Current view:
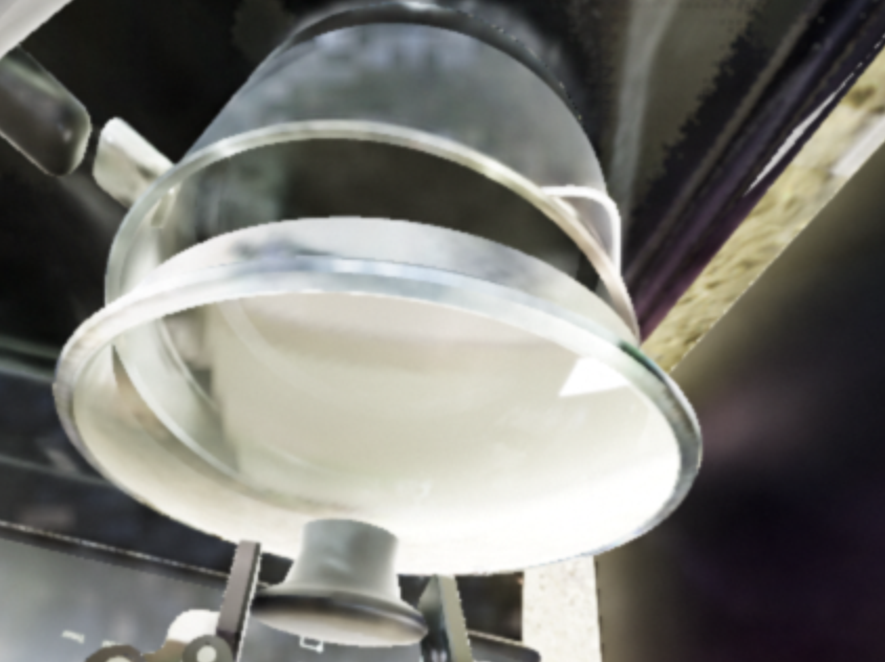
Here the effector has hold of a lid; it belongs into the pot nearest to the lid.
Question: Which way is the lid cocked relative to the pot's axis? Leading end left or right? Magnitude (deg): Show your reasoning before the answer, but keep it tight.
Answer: Leading end at x=366, y=442
50 mm back along its center line: x=350, y=563
If it were straight, that would be at x=340, y=557
The difference has a component of 11.9 px right
At about 2.86 px/mm, that's 11.9 / 2.86 = 4.2 mm
Its rear end leans asin(4.2 / 50) = 5° that way, so its leading end points left
Answer: 5° left
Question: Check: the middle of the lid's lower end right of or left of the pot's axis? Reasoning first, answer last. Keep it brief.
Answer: Leading end at x=366, y=442, pot at x=351, y=411
Gap along the axis ≈ 13.8 mm
Pushed straight in, it lands at x=372, y=416
Its miss has a component of 21.7 px right
Scale that way ≈ 2.4 px/mm
Offset = 21.7 / 2.4 = 9.0 mm
Answer: Right
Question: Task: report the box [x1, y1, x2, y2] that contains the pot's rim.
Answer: [110, 138, 629, 524]
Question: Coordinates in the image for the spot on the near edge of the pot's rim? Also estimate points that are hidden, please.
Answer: x=409, y=143
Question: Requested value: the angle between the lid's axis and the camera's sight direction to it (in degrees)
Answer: 59
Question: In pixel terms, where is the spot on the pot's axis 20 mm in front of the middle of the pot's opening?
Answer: x=341, y=449
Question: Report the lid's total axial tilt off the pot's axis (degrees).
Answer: 7
